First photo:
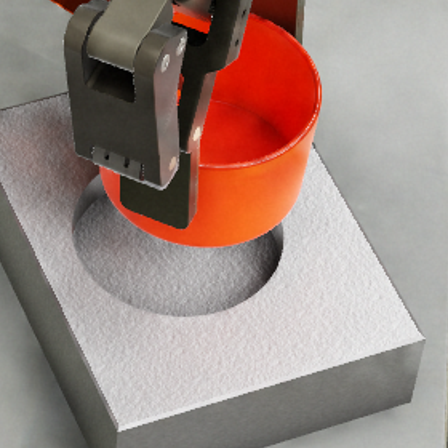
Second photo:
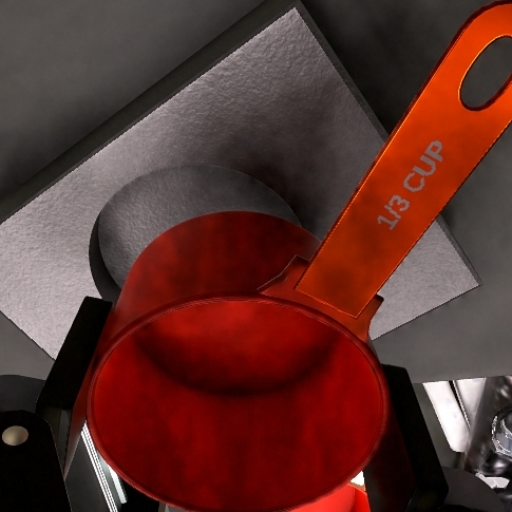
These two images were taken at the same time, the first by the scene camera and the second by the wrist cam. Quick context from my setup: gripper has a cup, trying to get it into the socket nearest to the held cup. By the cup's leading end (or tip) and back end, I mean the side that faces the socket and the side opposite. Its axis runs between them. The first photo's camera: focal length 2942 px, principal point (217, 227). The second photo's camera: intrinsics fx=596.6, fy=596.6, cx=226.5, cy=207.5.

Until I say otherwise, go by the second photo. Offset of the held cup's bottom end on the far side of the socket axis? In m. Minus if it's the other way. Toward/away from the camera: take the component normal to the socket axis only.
0.002
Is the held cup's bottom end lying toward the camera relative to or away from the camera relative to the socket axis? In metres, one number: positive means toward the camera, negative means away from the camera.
-0.002
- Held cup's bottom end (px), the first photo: (200, 173)
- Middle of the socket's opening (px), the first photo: (178, 231)
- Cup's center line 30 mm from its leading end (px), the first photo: (208, 106)
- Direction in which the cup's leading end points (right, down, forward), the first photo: [-0.08, 0.64, 0.76]
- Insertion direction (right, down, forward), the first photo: [-0.09, 0.63, 0.78]
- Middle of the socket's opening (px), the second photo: (198, 265)
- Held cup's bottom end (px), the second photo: (236, 306)
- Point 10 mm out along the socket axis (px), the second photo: (196, 284)
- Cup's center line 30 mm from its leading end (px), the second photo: (236, 387)
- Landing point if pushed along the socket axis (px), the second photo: (237, 274)
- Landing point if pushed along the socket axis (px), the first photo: (196, 206)
